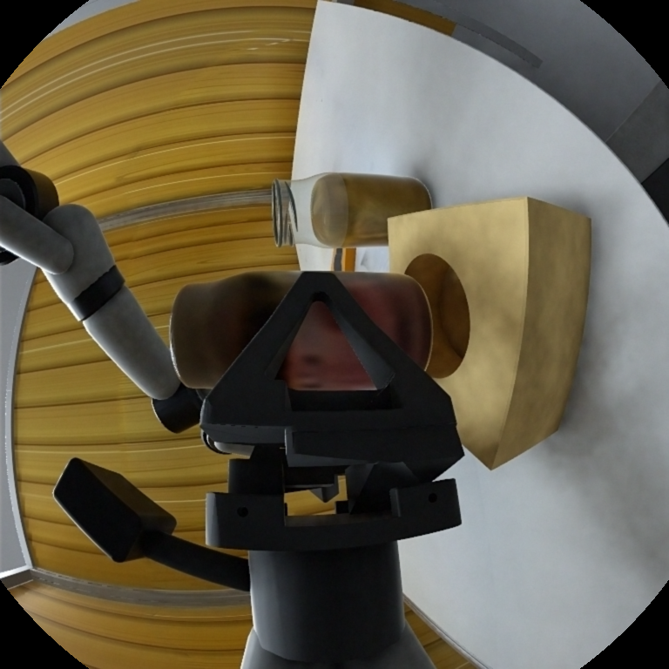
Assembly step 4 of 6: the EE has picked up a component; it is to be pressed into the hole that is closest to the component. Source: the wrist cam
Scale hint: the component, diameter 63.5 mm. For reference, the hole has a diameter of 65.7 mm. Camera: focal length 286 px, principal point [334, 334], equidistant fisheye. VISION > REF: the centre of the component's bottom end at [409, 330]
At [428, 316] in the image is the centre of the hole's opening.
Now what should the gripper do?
Swing the component's back end 7 deg down in the image and 3 deg towards the camera, pivoting on its leading end. Move the component 6.1 mm up in the image and 12.9 mm towards the camera. Then guide it straight in.
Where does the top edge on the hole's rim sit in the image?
[417, 256]
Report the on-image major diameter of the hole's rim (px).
126 px
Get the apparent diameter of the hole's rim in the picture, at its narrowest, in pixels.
70 px
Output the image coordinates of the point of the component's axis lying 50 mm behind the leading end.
[319, 332]
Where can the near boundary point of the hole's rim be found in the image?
[469, 309]
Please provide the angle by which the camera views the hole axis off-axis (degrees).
56 deg
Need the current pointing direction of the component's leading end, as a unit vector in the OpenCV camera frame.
[0.98, -0.02, 0.19]
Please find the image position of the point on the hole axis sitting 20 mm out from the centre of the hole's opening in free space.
[395, 321]
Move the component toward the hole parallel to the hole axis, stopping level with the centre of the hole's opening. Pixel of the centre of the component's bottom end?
[417, 329]
